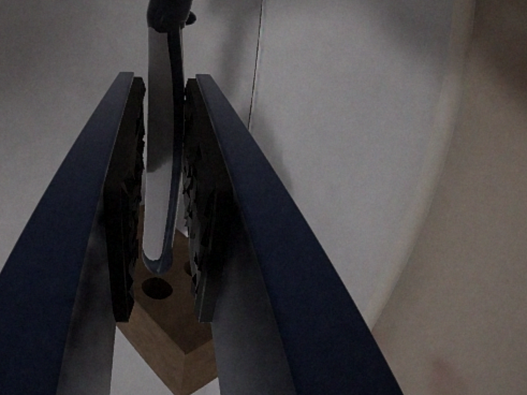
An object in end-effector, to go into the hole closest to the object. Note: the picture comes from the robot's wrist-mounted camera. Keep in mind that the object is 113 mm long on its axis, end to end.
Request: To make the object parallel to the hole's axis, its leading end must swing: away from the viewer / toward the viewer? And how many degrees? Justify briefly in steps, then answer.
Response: If it were straight, the object would be seen about 49° from end-on
It's seen about 34° from end-on
Its rear end leans 49 - 34 = 15° toward the viewer, so its leading end points away from the viewer
Answer: Toward, 15°
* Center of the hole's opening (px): x=156, y=288
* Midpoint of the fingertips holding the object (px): x=163, y=124
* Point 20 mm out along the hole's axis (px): x=157, y=244
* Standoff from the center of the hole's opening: 10.7 mm
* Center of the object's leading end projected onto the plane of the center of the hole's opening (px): x=156, y=288
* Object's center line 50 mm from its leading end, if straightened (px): x=161, y=124
